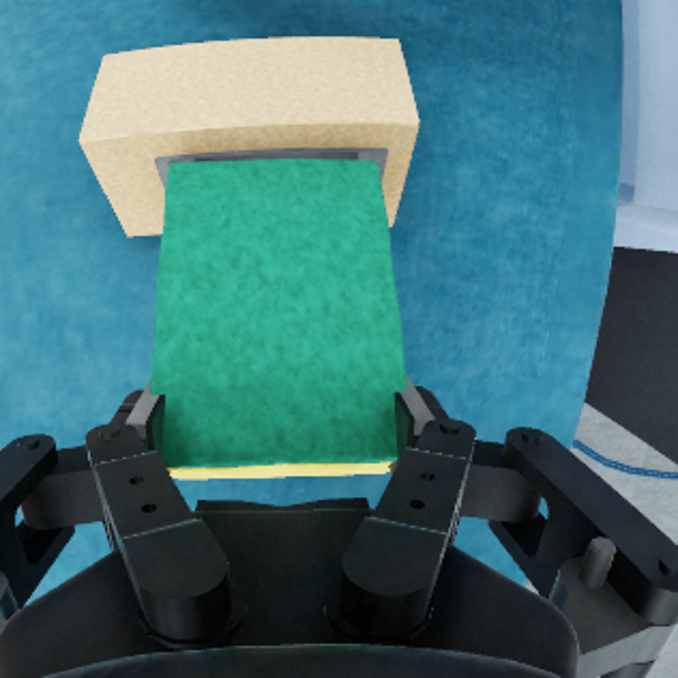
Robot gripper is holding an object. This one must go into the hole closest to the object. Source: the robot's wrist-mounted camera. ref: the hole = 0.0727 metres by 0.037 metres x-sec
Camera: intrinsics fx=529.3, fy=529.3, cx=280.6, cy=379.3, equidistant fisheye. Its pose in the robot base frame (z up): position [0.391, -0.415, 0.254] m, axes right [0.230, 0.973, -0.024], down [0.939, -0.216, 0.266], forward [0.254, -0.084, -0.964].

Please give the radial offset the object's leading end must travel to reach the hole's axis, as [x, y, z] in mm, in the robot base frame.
[3.8, -1.1, -6.2]
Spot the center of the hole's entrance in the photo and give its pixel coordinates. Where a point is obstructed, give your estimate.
(272, 185)
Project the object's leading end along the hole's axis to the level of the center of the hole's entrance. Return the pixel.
(272, 173)
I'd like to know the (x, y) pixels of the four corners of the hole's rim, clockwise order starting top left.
(166, 159), (375, 151), (364, 212), (185, 217)
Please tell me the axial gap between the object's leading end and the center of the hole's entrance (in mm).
6 mm
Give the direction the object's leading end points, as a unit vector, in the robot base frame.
[-0.82, 0.16, -0.55]
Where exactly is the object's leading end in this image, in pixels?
(272, 186)
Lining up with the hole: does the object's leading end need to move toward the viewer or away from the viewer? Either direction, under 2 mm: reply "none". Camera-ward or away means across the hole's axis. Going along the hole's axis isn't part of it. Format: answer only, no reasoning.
Away
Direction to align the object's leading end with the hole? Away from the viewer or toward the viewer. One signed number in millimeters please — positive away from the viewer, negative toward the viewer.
+7
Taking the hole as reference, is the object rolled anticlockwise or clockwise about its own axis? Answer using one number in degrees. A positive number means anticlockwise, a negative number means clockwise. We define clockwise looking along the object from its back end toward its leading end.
-3
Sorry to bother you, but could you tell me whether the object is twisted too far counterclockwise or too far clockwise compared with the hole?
Clockwise
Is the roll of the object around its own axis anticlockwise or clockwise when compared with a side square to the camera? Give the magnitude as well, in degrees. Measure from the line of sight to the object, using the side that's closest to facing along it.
Clockwise, 1 degree
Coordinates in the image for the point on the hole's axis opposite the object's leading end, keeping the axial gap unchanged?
(272, 199)
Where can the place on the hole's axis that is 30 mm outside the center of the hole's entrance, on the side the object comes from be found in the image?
(273, 253)
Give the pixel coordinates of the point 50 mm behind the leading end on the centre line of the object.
(275, 313)
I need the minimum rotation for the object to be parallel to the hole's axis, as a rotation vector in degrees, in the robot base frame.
[0, 0, 0]
